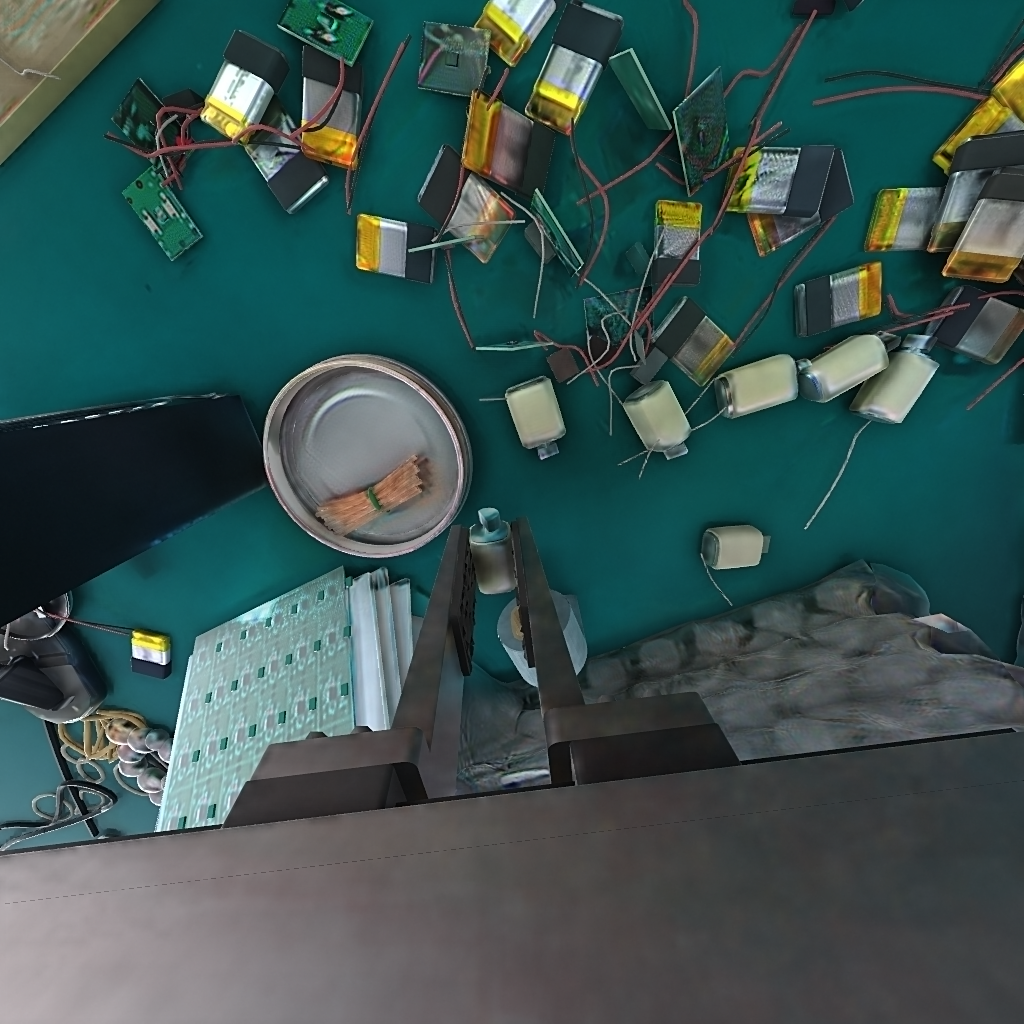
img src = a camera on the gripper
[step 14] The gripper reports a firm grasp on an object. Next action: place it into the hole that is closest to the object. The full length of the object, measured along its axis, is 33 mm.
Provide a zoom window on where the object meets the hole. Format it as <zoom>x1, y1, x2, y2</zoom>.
<zoom>420, 480, 610, 670</zoom>
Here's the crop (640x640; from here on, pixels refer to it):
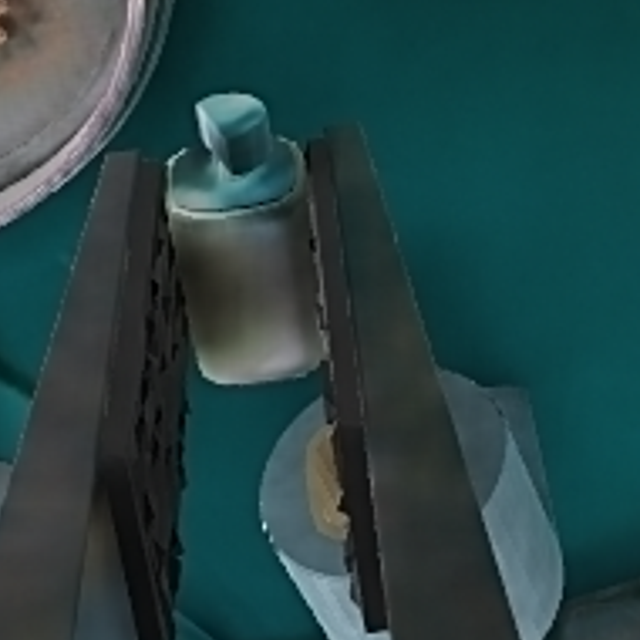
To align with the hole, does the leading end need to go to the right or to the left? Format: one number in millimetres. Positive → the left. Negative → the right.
-5.8
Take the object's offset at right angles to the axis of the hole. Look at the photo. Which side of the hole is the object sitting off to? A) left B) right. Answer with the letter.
A
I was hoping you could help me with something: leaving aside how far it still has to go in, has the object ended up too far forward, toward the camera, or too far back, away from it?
back
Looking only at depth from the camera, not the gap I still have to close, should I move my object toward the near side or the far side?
Toward the near side.
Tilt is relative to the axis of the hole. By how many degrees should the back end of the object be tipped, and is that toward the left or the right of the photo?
14.5°, toward the left.
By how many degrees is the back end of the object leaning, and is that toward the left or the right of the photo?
14.5°, toward the right.
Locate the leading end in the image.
(263, 347)
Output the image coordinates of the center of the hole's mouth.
(380, 464)
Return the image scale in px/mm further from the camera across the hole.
6.0
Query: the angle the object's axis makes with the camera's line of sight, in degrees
48.8°
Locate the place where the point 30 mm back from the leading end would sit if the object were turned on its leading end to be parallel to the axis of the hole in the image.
(158, 155)
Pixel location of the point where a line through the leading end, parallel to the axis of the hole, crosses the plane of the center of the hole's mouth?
(328, 464)
